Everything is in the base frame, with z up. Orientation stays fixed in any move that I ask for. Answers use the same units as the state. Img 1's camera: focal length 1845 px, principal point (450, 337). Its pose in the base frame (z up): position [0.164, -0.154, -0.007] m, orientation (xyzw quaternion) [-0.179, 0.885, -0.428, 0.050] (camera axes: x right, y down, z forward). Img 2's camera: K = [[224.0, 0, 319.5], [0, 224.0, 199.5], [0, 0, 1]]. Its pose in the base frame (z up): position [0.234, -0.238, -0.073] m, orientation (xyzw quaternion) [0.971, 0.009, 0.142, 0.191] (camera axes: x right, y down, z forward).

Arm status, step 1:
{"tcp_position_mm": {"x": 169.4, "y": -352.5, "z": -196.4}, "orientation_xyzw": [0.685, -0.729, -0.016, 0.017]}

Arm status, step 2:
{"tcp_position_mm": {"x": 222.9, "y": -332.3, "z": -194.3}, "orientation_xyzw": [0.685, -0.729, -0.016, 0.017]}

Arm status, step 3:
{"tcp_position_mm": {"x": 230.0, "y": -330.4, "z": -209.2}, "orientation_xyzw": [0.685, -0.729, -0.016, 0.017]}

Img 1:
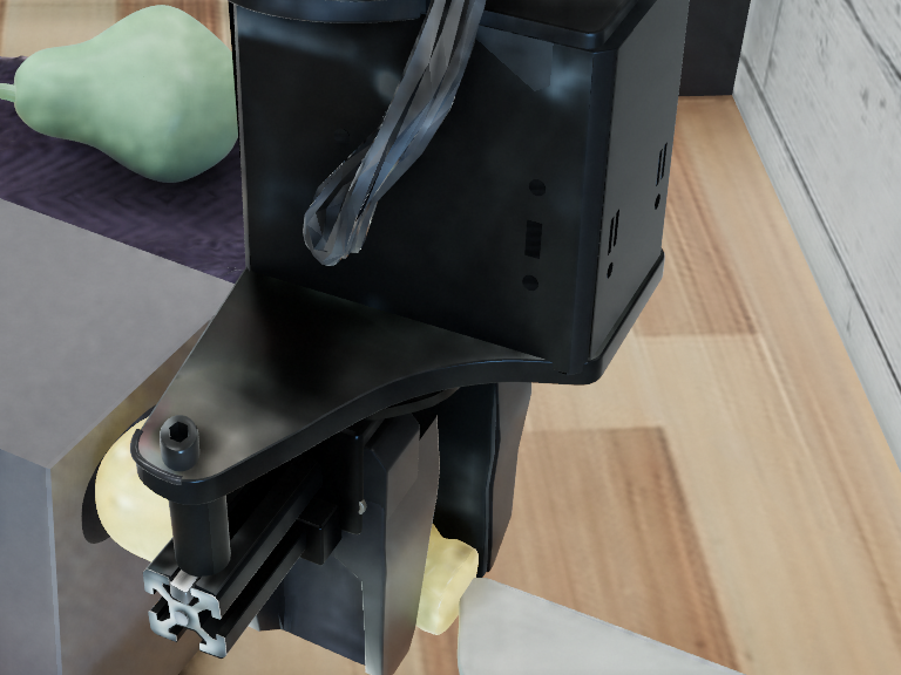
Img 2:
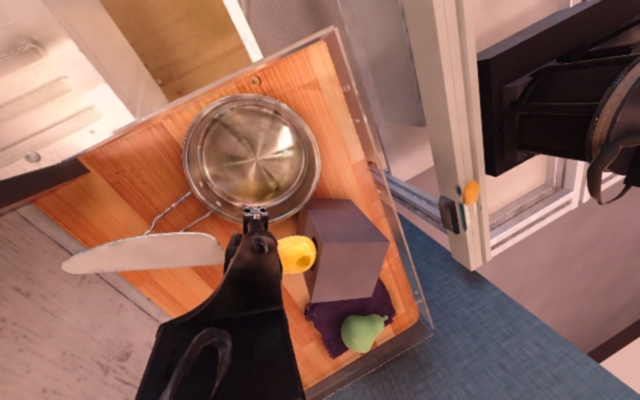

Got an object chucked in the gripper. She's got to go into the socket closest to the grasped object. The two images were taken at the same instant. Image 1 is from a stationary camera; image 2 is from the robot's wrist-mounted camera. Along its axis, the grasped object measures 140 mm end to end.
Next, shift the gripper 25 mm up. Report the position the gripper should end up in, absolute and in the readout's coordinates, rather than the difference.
{"x": 230.0, "y": -330.4, "z": -184.2}
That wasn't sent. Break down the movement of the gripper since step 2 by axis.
{"x": 7.1, "y": 1.9, "z": -14.9}
